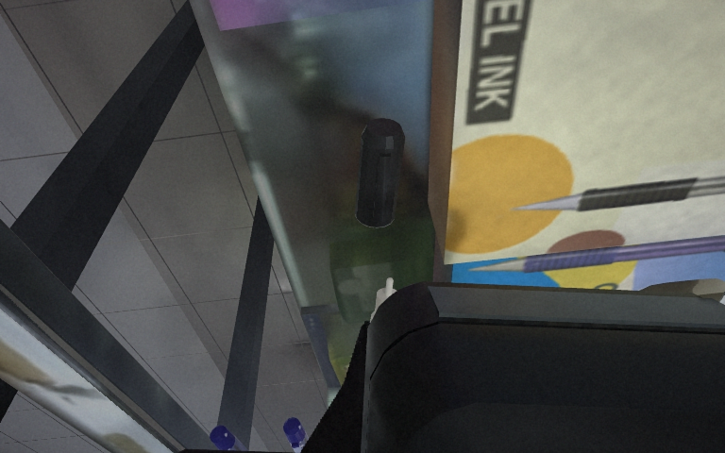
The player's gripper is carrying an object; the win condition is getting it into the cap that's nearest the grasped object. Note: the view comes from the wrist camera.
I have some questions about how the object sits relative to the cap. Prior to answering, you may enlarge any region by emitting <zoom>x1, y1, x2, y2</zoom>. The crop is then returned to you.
<zoom>320, 170, 490, 340</zoom>
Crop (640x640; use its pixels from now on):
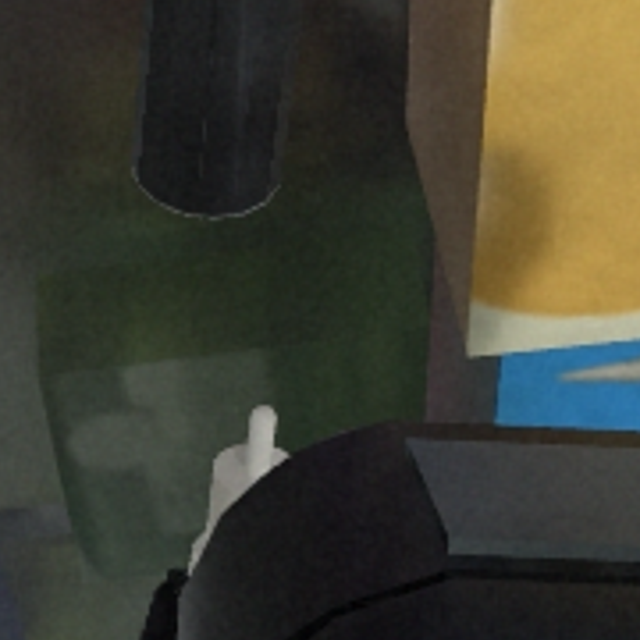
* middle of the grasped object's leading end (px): (264, 407)
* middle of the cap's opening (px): (206, 169)
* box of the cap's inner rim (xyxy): [142, 127, 270, 213]
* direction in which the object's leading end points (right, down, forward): [0.07, -0.87, -0.49]
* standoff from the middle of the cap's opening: 30 mm
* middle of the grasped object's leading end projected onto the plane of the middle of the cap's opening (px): (309, 133)
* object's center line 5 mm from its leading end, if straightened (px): (258, 444)

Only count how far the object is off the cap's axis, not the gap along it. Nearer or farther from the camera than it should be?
farther

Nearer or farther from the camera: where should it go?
nearer

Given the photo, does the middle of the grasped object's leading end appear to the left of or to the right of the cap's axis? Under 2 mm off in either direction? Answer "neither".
right

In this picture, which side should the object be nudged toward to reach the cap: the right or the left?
It should be nudged toward the left.

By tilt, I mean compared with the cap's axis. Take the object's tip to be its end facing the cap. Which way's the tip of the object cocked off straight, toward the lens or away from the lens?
Away

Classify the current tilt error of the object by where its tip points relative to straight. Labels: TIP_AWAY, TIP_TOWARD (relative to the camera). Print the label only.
TIP_AWAY
